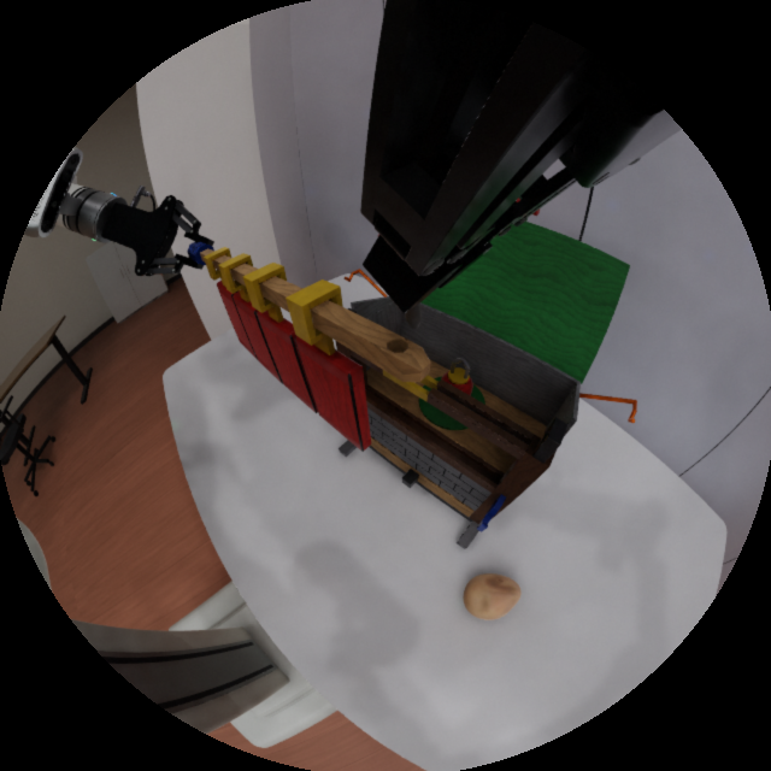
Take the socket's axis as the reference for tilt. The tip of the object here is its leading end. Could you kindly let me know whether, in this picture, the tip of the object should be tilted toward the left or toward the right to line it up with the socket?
The tip should be tilted toward the left.

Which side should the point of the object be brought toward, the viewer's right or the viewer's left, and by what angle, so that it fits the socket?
The viewer's left, 8°

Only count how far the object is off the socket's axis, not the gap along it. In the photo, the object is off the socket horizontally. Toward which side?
The right side

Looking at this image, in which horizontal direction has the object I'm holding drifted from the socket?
To the right.

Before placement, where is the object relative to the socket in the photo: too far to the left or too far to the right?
It's too far to the right.

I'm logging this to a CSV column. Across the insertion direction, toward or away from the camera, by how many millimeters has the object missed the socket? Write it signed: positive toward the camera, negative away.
-7.7
